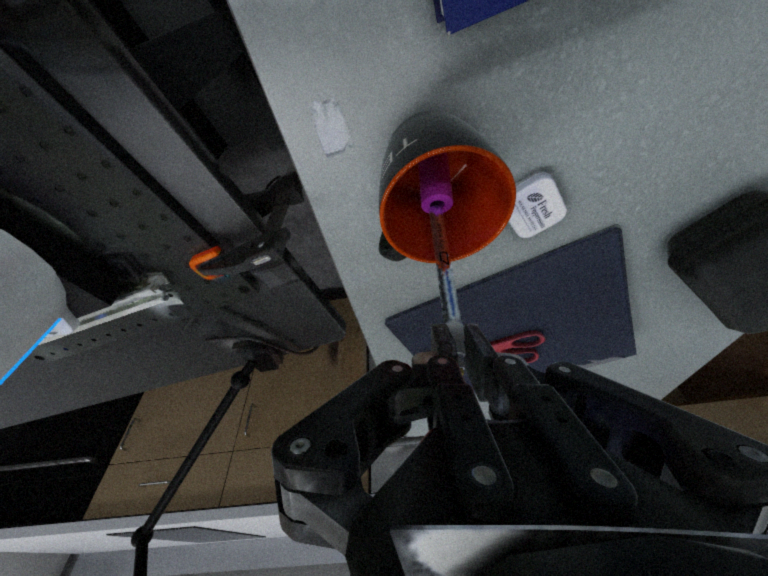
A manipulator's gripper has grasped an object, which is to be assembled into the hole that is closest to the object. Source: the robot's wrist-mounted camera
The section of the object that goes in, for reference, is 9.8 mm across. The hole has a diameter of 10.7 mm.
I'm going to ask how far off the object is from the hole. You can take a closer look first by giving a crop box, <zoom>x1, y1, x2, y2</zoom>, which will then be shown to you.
<zoom>390, 180, 490, 280</zoom>
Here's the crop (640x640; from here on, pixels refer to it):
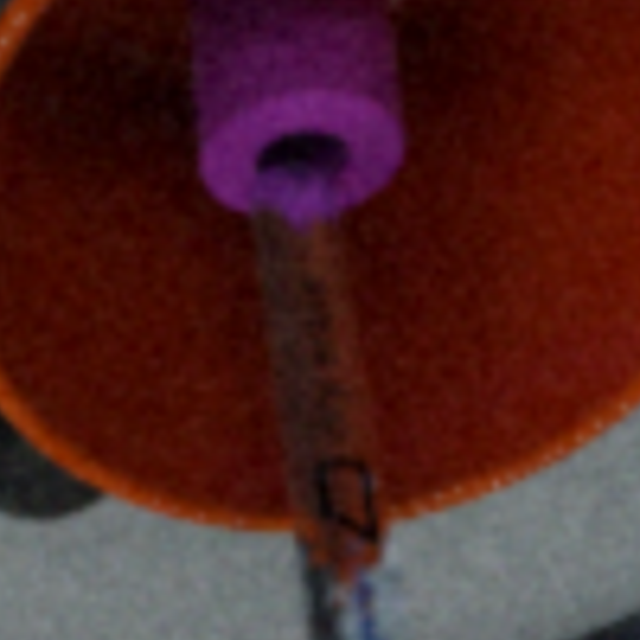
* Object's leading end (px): [290, 190]
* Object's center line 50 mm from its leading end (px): [340, 514]
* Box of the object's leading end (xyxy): [248, 156, 333, 223]
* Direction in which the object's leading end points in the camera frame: [0.00, -0.81, 0.59]
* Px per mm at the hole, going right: 8.8
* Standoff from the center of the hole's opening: 2.3 mm
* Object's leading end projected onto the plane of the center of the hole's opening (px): [289, 174]
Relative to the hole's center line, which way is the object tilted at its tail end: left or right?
Right
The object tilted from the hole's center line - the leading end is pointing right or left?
Left
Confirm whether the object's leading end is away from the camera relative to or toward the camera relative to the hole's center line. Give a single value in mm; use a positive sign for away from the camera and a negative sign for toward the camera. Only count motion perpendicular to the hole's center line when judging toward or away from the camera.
2.3
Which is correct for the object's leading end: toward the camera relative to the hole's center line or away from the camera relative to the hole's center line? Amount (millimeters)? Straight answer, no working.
Away, 2.3 mm
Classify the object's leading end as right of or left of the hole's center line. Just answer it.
Left
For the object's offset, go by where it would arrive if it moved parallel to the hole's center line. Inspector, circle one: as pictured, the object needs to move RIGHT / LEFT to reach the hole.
Right
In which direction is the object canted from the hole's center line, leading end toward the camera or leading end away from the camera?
Away
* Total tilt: 15°
